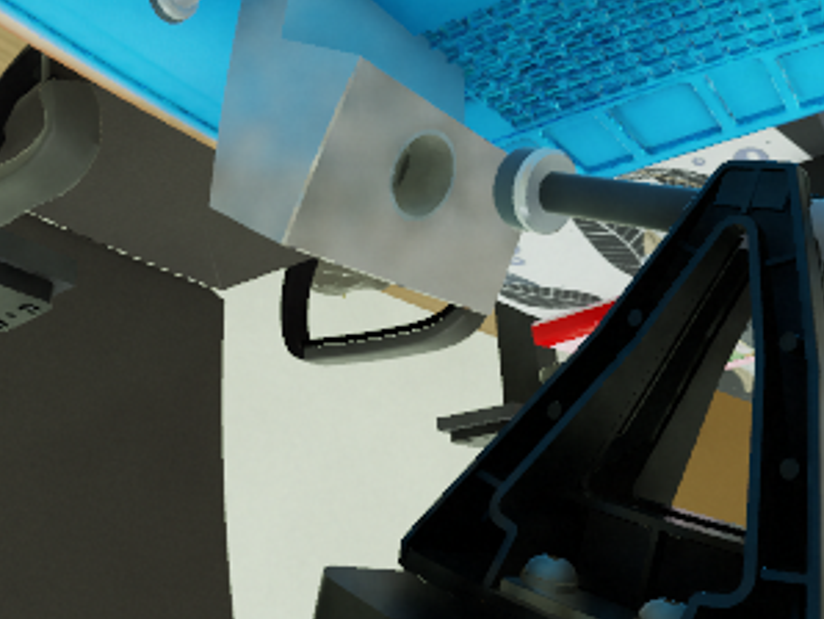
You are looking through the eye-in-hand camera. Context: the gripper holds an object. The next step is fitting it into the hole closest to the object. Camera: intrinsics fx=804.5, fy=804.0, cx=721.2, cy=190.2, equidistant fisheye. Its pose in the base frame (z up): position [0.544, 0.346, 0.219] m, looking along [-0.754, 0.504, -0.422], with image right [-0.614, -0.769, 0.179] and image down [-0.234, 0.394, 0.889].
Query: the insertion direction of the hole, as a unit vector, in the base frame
[0.31, 0.79, -0.53]

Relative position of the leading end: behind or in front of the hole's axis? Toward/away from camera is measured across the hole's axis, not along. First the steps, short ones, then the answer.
Leading end at (521, 187), hole at (424, 175)
Gap along the axis ≈ 24.2 mm
Pushed straight in, it lands at (438, 162)
Its miss has a component of 9.6 px away from the viewer
Scale that way ≈ 3.06 px/mm
Offset = 9.6 / 3.06 = 3.1 mm
So: behind

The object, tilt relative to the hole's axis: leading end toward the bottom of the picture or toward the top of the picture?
down

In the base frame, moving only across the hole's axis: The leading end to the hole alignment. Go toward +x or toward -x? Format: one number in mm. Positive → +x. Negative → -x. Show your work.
Move toward the bottom of the picture ≈ 3.9 mm, along [0.02, 0.56, 0.83]
Move away from the viewer ≈ -3.1 mm, along [-0.95, 0.27, -0.16]
x: 3.9 × 0.02 + -3.1 × -0.95 = 3.0 mm
So: +3.0

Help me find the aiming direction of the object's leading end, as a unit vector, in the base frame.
[0.16, 0.87, -0.46]

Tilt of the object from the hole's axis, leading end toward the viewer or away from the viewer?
away

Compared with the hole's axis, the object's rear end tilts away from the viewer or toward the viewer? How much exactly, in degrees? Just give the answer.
9° toward

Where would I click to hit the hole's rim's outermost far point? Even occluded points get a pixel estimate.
(450, 184)

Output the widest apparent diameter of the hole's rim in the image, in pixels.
85

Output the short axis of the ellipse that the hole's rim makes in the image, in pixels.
57

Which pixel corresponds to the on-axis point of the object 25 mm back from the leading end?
(616, 201)

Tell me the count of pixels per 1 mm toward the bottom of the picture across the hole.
4.6
